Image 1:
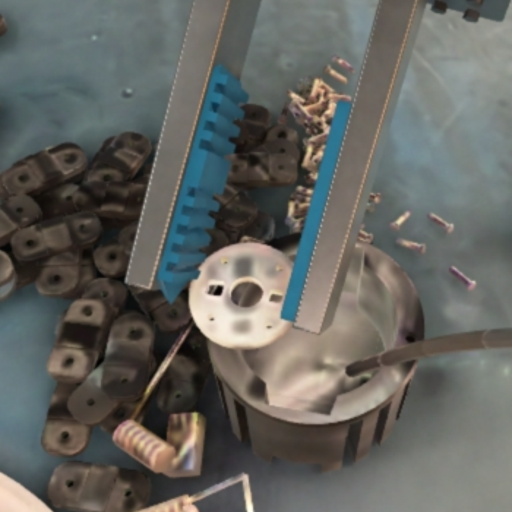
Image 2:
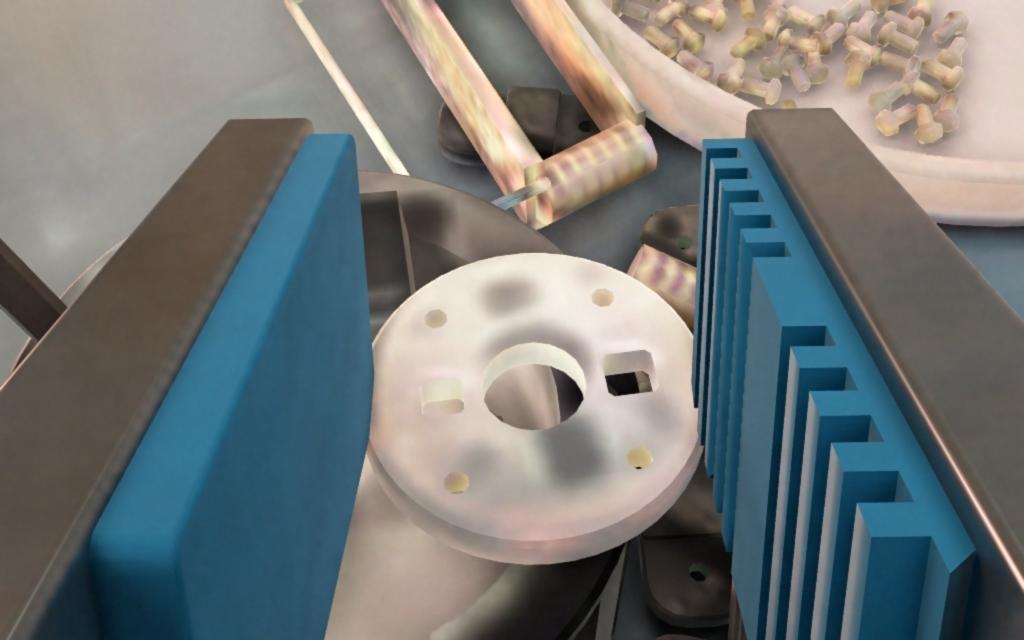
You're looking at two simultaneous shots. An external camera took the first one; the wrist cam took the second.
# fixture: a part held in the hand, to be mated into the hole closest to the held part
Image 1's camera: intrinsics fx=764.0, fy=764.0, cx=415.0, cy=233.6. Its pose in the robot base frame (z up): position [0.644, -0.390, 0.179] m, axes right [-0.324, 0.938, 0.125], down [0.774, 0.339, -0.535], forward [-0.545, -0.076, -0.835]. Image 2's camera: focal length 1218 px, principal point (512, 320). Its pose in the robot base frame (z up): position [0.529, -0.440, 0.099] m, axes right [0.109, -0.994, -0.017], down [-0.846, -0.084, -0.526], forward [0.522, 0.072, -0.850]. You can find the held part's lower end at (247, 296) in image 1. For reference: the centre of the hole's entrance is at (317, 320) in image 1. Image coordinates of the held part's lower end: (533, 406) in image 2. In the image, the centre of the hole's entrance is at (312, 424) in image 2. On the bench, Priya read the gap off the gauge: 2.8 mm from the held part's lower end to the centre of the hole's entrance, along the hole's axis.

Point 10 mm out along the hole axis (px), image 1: (318, 300)
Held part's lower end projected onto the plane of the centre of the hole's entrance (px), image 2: (533, 422)
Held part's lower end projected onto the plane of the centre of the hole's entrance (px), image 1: (247, 302)

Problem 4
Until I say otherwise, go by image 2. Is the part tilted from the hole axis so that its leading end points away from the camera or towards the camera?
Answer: Towards

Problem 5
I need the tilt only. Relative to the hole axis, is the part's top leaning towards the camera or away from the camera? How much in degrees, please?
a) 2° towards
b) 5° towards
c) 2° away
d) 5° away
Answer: d

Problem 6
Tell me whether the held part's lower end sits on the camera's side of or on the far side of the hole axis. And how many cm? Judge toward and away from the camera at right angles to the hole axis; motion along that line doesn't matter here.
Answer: Camera's side, 0.3 cm

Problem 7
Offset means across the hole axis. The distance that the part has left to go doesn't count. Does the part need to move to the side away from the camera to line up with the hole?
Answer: Yes

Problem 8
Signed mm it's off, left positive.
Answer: -17 mm

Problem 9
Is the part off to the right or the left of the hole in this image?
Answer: The right
